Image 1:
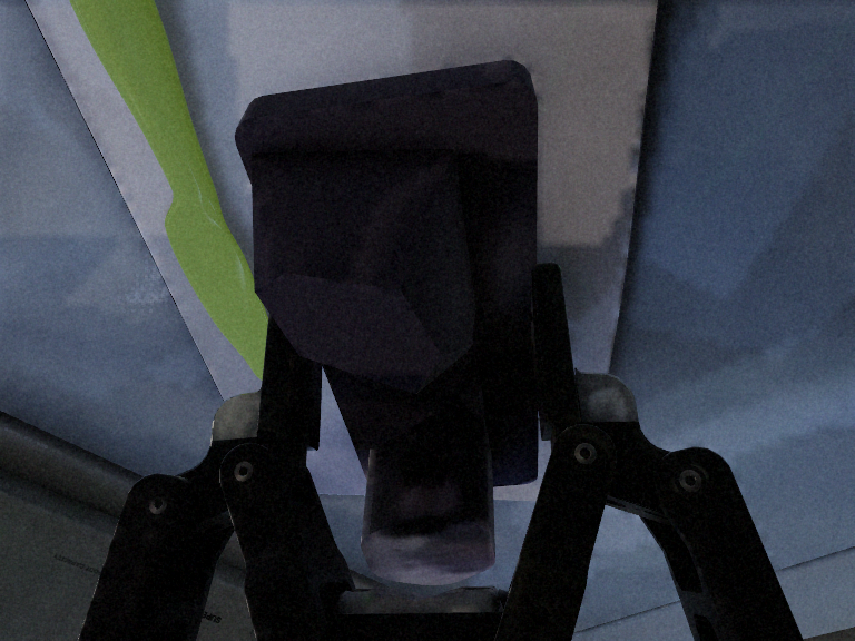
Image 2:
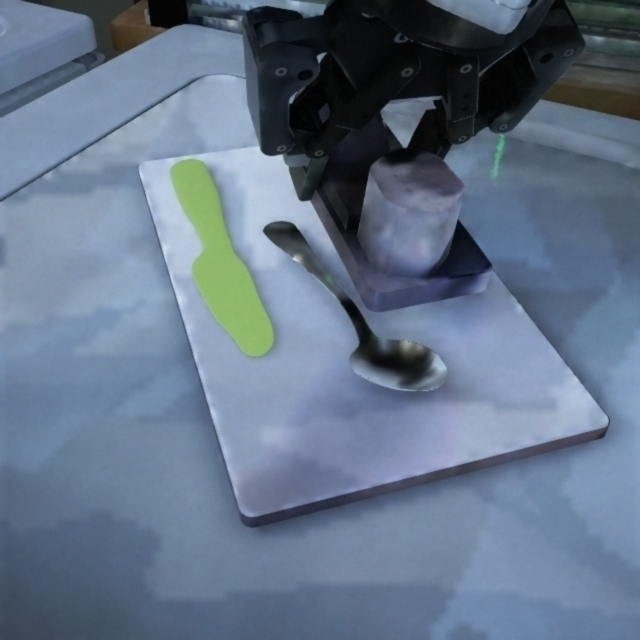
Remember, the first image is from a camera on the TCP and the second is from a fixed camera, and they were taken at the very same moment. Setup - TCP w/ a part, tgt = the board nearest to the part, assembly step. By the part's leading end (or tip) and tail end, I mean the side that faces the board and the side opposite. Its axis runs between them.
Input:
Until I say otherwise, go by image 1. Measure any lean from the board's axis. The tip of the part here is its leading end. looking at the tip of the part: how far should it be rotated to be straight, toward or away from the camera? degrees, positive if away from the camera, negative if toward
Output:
+4°
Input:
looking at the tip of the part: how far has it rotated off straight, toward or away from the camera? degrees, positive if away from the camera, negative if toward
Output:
-4°
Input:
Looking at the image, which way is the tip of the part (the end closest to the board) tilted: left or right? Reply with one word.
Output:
left
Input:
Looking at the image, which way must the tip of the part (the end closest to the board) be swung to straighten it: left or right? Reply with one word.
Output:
right
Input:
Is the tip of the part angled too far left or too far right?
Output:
Too far left
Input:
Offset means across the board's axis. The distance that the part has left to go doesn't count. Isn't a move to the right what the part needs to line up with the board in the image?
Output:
No
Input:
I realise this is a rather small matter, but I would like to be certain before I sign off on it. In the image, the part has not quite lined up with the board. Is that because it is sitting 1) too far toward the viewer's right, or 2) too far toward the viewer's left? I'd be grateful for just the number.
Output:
1
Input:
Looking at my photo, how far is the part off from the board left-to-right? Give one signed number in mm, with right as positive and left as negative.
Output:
+19 mm
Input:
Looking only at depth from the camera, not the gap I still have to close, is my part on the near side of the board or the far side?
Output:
It's on the near side.
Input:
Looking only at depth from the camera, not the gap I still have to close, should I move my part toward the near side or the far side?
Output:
Toward the far side.
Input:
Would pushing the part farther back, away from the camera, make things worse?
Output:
No
